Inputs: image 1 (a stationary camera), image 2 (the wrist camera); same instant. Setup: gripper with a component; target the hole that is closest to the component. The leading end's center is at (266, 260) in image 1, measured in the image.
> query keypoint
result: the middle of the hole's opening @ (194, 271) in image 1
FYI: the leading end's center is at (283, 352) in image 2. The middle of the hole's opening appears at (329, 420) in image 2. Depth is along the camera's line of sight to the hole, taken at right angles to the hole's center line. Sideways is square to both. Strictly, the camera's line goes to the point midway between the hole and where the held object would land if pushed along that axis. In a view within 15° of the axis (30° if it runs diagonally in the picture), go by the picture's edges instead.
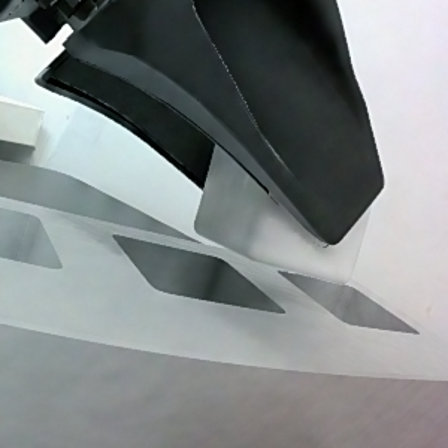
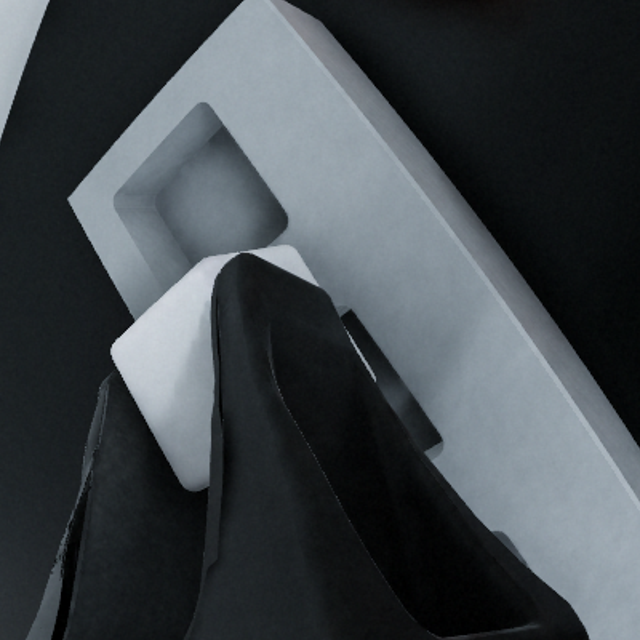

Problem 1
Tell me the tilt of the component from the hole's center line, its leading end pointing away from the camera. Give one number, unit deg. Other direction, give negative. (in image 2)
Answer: -6
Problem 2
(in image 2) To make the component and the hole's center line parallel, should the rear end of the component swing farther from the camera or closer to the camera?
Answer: closer
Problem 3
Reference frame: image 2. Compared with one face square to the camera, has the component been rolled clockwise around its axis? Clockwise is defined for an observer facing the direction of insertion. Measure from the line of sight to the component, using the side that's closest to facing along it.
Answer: no
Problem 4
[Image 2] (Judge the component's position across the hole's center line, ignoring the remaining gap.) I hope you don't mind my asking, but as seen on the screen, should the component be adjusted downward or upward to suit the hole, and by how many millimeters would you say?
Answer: Downward, 17.1 mm
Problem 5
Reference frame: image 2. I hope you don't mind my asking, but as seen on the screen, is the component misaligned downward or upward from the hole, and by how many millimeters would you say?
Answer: Upward, 17.1 mm
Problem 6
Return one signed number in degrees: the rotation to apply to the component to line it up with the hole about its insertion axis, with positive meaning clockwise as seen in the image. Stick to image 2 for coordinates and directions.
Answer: -2
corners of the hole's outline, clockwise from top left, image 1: (107, 232), (222, 258), (290, 315), (154, 290)
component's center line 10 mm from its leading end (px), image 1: (279, 219)
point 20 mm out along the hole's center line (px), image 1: (222, 191)
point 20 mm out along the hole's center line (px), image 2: (284, 449)
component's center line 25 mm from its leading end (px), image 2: (200, 382)
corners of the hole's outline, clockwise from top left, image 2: (225, 391), (346, 298), (450, 449), (313, 526)
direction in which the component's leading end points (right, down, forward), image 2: [0.58, -0.06, 0.81]
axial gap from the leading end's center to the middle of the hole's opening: 7.5 mm
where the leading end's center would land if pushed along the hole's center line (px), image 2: (300, 345)
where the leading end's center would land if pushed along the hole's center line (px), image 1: (255, 289)
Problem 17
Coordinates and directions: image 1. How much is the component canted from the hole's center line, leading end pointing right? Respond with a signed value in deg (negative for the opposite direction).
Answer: 2
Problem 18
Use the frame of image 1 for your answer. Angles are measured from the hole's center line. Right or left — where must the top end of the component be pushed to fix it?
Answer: It must be pushed to the right.
